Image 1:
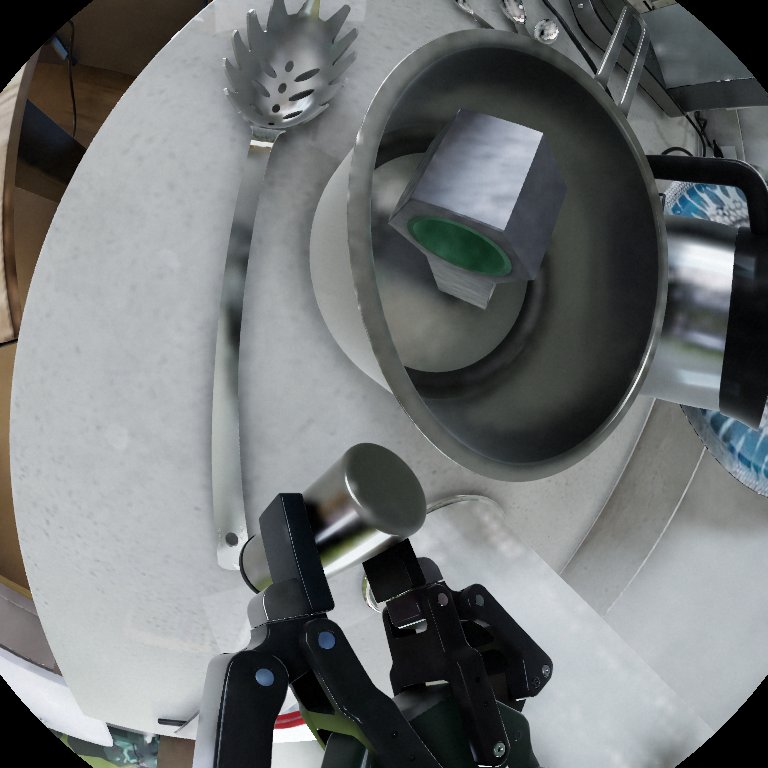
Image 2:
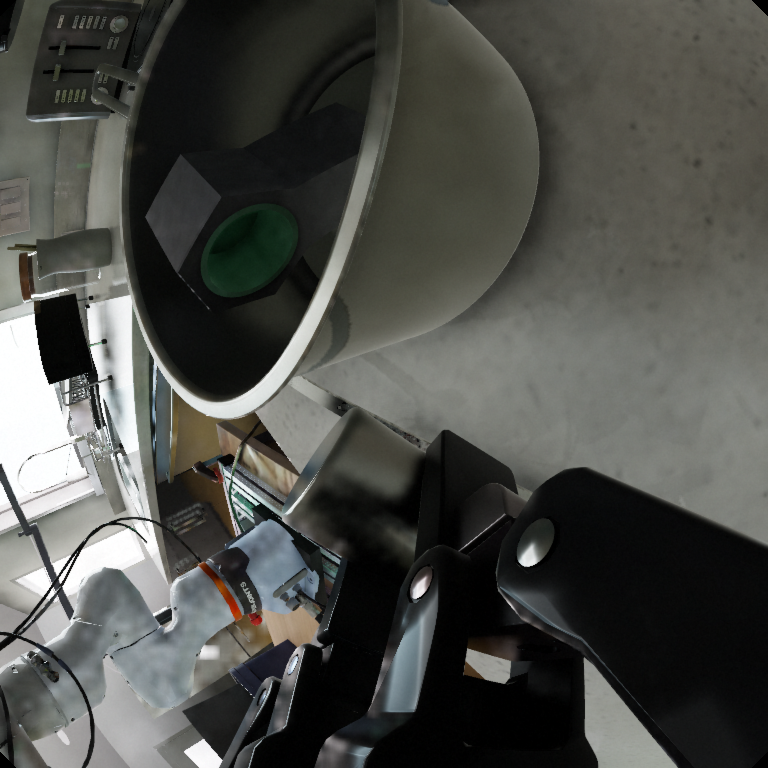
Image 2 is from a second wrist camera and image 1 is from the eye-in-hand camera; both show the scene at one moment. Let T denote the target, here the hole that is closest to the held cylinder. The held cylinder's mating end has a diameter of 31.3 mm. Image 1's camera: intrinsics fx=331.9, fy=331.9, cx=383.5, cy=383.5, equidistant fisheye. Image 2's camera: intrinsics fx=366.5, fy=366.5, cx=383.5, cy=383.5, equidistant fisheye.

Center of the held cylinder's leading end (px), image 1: [390, 485]
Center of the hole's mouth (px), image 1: [458, 248]
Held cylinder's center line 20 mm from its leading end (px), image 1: [350, 514]
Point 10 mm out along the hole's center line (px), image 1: [447, 271]
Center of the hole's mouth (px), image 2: [251, 253]
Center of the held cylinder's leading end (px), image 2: [315, 460]
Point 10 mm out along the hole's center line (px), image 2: [264, 267]
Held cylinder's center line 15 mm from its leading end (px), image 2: [369, 495]
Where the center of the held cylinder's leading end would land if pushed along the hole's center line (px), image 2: [180, 266]
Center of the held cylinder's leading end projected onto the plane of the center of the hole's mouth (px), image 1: [506, 237]

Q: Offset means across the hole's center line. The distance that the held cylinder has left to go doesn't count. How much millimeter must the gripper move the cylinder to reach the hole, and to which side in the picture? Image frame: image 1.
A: 12.6 mm to the left

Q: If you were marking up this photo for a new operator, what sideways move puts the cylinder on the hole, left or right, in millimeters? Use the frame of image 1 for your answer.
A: Left, 12.6 mm

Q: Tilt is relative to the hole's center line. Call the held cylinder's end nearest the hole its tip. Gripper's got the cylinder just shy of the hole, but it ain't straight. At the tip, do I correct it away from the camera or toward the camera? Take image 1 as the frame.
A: Away

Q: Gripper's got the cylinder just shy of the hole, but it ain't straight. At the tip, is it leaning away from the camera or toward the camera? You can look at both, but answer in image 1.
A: Toward

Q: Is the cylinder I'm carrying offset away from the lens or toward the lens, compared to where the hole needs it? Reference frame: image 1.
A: It's offset toward the lens.

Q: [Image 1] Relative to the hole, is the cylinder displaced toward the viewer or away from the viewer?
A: Toward the viewer

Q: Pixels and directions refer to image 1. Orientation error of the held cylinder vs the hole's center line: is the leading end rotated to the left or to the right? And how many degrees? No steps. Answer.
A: Right, 19 degrees
